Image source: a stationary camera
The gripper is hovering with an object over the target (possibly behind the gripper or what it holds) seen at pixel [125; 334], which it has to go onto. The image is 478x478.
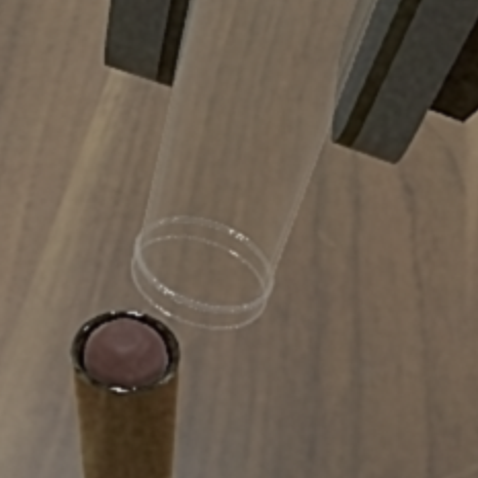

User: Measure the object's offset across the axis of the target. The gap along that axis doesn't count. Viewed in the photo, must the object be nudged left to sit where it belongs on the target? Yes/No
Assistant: Yes
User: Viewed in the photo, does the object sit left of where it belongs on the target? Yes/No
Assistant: No
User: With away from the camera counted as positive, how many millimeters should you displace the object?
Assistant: -2.5 mm
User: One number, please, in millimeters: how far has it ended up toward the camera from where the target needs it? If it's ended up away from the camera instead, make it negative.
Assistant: -2.5 mm
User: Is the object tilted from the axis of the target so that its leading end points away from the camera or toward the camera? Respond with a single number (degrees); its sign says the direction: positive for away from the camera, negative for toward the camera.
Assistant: -7
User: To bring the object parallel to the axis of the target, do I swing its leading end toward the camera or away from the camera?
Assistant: Away
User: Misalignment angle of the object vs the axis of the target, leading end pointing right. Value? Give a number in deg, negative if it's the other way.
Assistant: -10
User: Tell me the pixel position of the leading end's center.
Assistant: [200, 281]
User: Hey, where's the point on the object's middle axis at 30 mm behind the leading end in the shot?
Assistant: [268, 49]
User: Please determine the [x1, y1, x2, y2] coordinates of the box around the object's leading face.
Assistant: [131, 237, 266, 330]
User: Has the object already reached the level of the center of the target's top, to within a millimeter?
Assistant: No
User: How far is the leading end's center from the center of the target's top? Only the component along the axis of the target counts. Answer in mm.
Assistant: 8.1 mm
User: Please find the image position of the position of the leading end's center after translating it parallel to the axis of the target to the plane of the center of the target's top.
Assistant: [196, 325]
